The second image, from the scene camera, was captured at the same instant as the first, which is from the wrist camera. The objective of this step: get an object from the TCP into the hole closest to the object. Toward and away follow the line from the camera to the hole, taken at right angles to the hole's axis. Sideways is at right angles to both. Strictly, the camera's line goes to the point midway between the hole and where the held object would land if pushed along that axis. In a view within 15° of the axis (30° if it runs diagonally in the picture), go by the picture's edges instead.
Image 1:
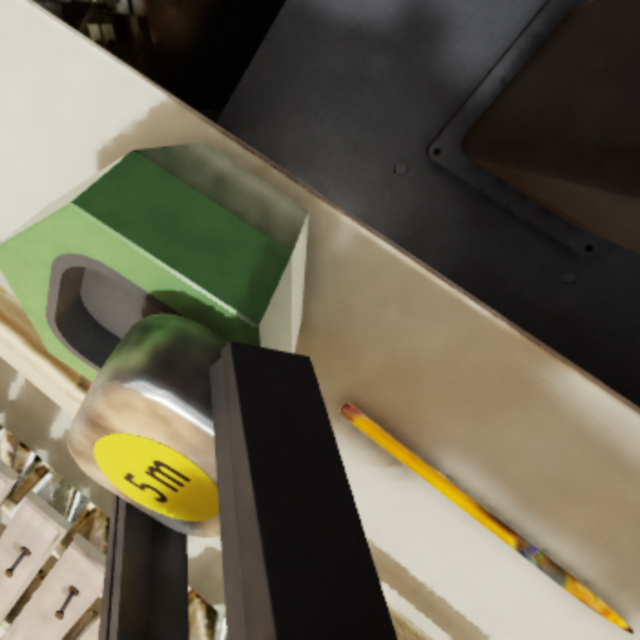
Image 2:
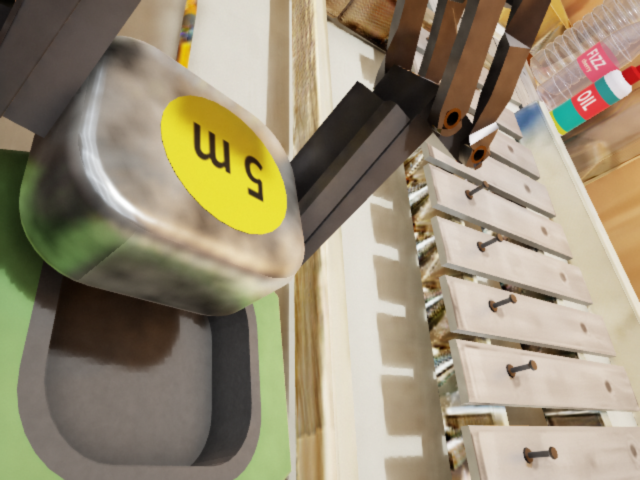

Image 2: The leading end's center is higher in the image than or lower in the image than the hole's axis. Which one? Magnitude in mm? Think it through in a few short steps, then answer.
Leading end at (151, 211), hole at (173, 342)
Gap along the axis ≈ 9.0 mm
Pushed straight in, it lands at (128, 223)
Its miss has a component of 126.9 px toward the top of the picture
Scale that way ≈ 3.72 px/mm
Offset = 126.9 / 3.72 = 34.1 mm
Answer: 34.1 mm higher
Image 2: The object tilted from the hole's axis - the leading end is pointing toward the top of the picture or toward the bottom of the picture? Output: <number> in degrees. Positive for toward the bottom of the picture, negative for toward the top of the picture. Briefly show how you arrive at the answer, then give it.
Leading end at (151, 211)
20 mm back along its center line: (198, 171)
If it were straight, that would be at (209, 180)
The difference has a component of 11.2 px toward the top of the picture
At about 4.16 px/mm, that's 11.2 / 4.16 = 2.7 mm
Its rear end leans asin(2.7 / 20) = 8° that way, so its leading end points toward the bottom of the picture
Answer: +8
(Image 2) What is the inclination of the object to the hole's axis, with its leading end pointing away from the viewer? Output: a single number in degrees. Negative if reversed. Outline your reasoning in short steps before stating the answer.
Leading end at (151, 211)
20 mm back along its center line: (198, 171)
If it were straight, that would be at (209, 180)
The difference has a component of 5.3 px toward the viewer
At about 2.34 px/mm, that's 5.3 / 2.34 = 2.3 mm
Its rear end leans asin(2.3 / 20) = 7° that way, so its leading end points away from the viewer
Answer: +7
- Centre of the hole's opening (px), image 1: (124, 343)
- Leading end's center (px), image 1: (195, 392)
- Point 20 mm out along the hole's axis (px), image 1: (91, 389)
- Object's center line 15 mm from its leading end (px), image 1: (177, 434)
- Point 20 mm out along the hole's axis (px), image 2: (231, 321)
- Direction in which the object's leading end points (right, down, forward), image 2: [-0.75, 0.44, 0.49]
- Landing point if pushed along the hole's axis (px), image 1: (207, 370)
